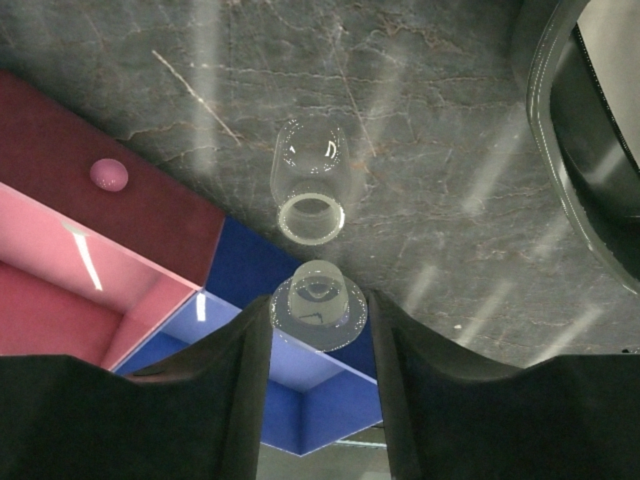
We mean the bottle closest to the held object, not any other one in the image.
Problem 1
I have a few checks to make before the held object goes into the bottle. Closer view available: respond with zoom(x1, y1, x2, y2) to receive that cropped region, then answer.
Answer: zoom(220, 170, 440, 390)
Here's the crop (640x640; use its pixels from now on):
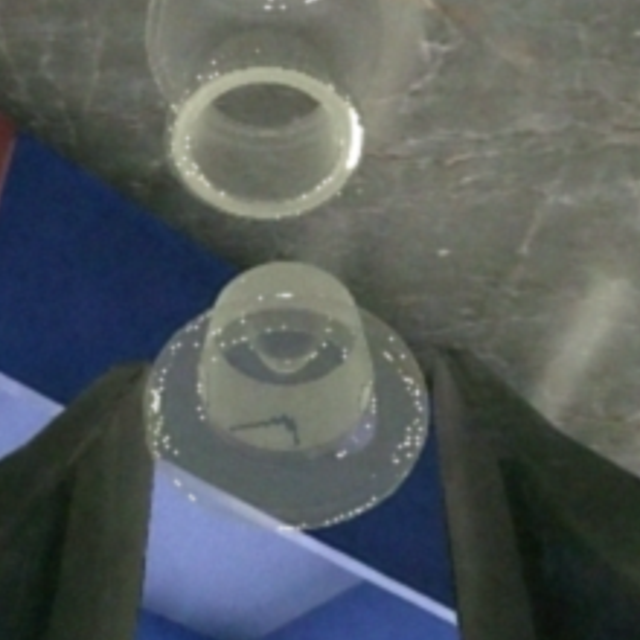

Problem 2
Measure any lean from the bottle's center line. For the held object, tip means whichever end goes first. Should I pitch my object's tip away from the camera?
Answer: No.

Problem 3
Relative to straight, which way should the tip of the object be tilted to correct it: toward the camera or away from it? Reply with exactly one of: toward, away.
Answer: toward

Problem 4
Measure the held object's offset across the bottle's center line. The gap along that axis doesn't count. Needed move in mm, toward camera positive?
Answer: 9 mm
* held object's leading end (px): (285, 325)
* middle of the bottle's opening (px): (265, 145)
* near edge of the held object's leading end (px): (285, 260)
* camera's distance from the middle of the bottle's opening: 18.1 cm
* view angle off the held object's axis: 33°
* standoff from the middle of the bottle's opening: 32 mm
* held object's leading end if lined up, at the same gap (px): (265, 281)
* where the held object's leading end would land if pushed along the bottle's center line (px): (283, 189)
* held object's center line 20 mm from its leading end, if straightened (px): (286, 433)
